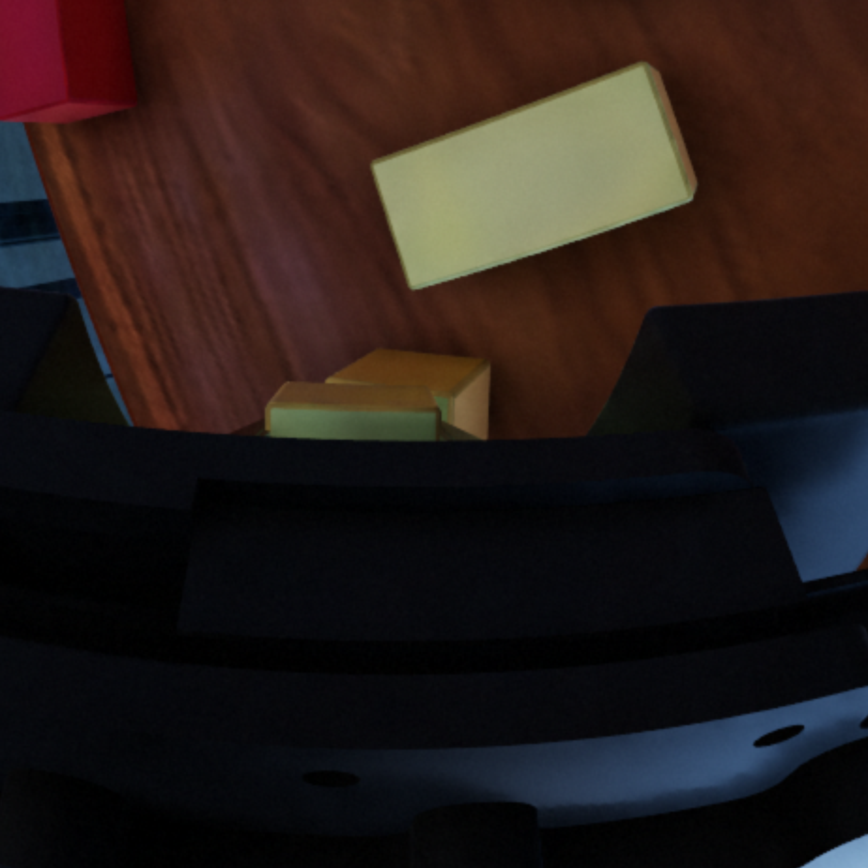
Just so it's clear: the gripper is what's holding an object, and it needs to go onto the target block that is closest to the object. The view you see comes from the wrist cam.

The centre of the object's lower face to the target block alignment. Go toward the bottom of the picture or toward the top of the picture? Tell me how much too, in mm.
Down, 4 mm

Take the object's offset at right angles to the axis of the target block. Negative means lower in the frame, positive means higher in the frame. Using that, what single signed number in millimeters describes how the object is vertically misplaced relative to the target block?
+4 mm

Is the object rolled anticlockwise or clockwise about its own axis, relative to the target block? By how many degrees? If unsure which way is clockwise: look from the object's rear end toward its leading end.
Anticlockwise, 1°

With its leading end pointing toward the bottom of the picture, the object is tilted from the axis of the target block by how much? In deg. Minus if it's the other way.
9

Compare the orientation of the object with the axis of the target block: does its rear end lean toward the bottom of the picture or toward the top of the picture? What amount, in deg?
Up, 9°
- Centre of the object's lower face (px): (355, 456)
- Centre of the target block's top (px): (385, 448)
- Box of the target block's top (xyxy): [323, 376, 453, 519]
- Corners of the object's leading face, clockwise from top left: (282, 380), (430, 383), (426, 528), (280, 525)
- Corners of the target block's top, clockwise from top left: (323, 376), (453, 393), (449, 519), (323, 497)
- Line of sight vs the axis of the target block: 30°
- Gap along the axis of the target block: 16 mm
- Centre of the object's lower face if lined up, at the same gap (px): (354, 475)
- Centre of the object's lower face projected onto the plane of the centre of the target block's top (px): (386, 431)
